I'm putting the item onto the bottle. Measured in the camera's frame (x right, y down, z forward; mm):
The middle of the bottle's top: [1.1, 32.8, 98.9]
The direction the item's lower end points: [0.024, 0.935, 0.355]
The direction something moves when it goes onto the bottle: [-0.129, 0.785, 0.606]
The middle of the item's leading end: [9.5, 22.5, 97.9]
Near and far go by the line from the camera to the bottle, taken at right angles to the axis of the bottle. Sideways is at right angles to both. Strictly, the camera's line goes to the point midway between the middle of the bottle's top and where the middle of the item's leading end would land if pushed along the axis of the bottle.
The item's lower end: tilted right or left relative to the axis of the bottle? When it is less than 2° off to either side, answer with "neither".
right
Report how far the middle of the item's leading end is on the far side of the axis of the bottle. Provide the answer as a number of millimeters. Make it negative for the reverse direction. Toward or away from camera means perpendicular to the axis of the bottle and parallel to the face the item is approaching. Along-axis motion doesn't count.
7
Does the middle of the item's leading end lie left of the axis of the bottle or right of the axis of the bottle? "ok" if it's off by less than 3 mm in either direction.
right
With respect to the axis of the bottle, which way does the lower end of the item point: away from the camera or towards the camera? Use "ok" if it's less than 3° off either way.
towards
